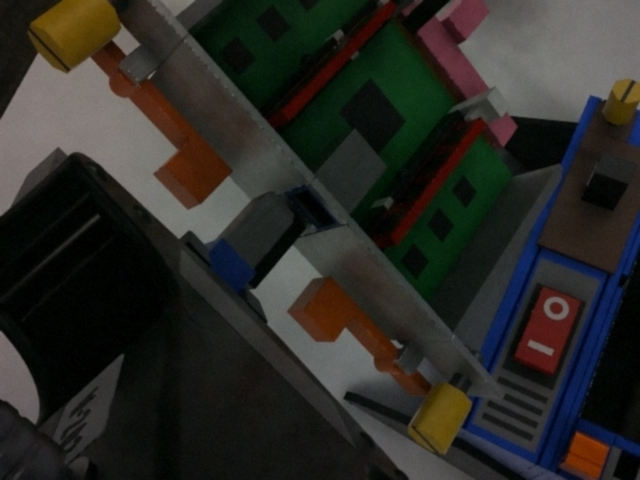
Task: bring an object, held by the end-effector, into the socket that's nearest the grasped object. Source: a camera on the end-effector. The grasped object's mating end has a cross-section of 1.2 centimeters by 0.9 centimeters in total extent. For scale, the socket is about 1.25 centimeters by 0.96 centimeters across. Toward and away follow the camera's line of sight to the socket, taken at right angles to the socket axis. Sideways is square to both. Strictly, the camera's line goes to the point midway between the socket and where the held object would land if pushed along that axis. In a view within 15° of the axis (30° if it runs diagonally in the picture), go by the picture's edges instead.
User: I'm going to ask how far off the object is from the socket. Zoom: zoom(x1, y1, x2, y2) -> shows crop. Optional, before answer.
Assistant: zoom(180, 100, 410, 330)
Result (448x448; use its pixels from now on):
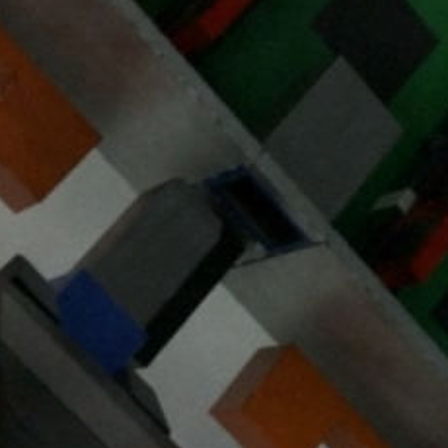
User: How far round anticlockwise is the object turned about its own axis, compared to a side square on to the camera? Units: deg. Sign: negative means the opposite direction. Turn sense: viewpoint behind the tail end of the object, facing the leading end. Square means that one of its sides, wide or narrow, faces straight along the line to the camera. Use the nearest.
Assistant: -13.8
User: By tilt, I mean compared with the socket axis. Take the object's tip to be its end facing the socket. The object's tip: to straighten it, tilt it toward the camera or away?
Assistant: Toward, by 2.1°.
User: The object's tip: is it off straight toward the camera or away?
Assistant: Away, by 2.1°.
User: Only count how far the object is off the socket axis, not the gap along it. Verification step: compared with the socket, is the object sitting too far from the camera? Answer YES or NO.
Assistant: NO
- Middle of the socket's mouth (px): [257, 212]
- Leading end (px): [191, 203]
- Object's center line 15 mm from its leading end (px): [132, 269]
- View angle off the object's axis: 61.3 degrees
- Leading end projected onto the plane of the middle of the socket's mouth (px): [223, 167]
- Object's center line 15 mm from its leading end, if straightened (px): [130, 270]
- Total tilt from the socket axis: 2.2 degrees
